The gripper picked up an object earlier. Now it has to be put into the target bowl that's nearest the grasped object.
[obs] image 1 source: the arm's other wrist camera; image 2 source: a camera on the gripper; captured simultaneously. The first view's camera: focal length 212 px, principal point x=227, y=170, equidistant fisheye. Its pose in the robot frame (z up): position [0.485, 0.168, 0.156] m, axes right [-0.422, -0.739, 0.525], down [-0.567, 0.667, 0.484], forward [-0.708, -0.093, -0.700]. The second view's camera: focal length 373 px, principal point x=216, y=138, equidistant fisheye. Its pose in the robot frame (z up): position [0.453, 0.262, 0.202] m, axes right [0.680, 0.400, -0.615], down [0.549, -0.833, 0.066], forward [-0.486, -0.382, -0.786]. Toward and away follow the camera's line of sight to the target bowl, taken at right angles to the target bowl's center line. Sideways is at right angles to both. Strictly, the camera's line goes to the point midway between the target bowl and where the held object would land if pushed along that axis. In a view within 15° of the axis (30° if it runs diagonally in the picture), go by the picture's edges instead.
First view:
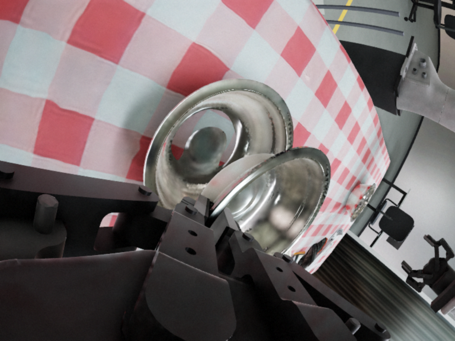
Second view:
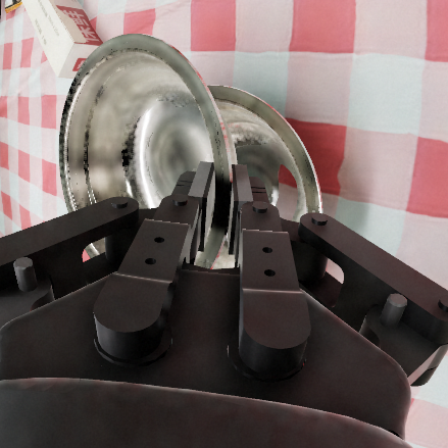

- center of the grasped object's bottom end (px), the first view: x=237, y=197
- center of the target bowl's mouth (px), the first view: x=230, y=168
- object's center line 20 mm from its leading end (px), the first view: x=251, y=211
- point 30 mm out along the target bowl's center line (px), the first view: x=255, y=189
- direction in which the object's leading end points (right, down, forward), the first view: [-0.53, -0.50, 0.69]
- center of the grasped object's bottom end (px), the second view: x=182, y=162
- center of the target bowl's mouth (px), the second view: x=210, y=204
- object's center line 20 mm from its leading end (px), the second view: x=156, y=166
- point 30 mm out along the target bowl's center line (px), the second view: x=173, y=216
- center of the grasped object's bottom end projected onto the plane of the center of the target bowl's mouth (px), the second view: x=187, y=162
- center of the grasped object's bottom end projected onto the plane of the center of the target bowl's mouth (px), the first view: x=234, y=194

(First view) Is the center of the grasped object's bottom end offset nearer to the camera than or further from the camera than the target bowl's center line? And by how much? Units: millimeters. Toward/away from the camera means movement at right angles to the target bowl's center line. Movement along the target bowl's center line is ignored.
25.3 mm further

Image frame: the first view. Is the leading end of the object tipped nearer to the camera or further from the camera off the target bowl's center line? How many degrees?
1° nearer

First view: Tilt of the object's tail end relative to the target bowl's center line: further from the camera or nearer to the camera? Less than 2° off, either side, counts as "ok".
ok

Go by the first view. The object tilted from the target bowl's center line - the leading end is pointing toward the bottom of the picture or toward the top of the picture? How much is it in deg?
0°
